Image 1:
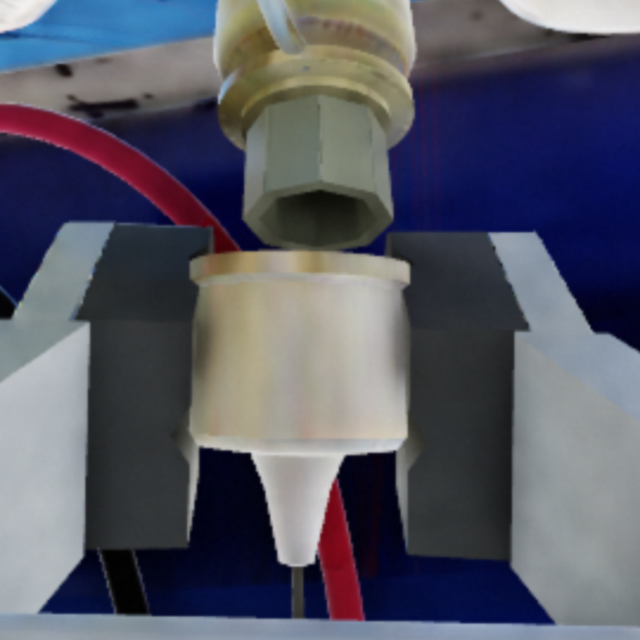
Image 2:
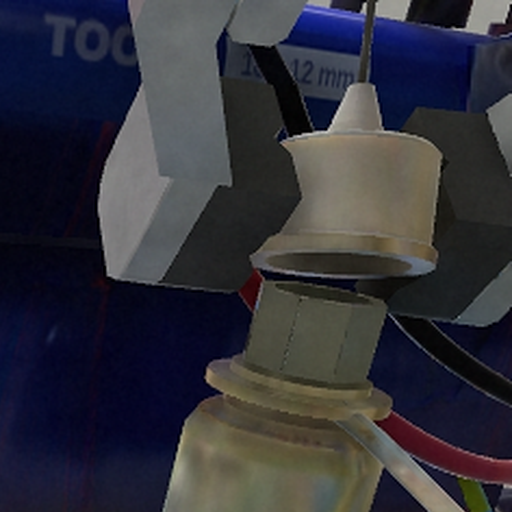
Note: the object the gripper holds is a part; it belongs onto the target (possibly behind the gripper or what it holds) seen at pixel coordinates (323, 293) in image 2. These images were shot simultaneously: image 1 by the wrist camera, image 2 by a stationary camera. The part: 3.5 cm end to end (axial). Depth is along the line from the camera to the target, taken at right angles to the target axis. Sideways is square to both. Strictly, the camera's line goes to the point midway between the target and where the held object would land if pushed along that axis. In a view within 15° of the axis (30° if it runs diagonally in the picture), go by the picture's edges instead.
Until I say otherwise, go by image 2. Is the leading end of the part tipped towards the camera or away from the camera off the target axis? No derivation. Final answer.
towards

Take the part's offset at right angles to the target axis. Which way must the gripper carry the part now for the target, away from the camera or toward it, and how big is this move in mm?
Toward the camera, 2.6 mm.

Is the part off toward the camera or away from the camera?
away from the camera

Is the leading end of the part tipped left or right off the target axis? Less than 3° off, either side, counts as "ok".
right
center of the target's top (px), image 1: (318, 219)
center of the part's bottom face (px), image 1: (299, 265)
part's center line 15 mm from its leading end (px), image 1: (297, 487)
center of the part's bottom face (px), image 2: (336, 264)
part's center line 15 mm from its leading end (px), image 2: (356, 126)
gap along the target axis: 3.0 mm
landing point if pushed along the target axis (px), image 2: (328, 291)
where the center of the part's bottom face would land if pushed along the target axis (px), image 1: (299, 230)

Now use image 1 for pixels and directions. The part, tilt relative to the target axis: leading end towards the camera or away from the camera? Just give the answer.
towards
